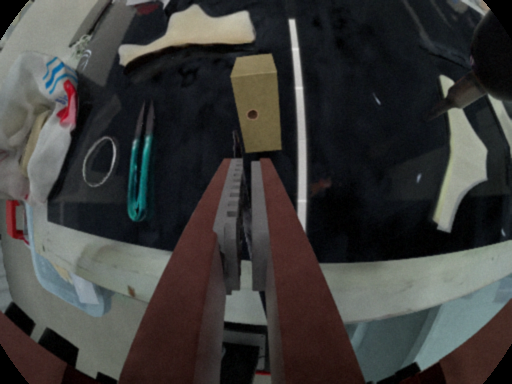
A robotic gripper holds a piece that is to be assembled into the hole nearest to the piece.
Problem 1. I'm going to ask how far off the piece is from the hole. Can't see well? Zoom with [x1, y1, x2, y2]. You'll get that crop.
[200, 70, 300, 170]
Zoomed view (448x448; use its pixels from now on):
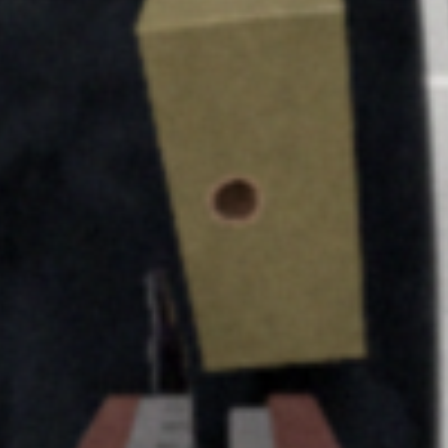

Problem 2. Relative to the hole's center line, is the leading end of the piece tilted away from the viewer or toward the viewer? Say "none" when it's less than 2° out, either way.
toward

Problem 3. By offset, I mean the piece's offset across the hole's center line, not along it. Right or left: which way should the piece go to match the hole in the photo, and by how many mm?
Right, 8.0 mm

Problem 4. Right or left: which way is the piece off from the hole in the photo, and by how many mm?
Left, 8.0 mm

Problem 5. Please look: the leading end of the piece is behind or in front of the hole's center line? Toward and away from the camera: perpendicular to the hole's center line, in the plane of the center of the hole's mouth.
behind

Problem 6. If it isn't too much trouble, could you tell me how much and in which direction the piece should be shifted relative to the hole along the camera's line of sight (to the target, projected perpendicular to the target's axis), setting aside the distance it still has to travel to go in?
7.3 mm toward the camera
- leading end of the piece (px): (156, 275)
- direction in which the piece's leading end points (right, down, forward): [-0.18, -0.87, 0.46]
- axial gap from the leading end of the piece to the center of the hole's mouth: 5.4 mm
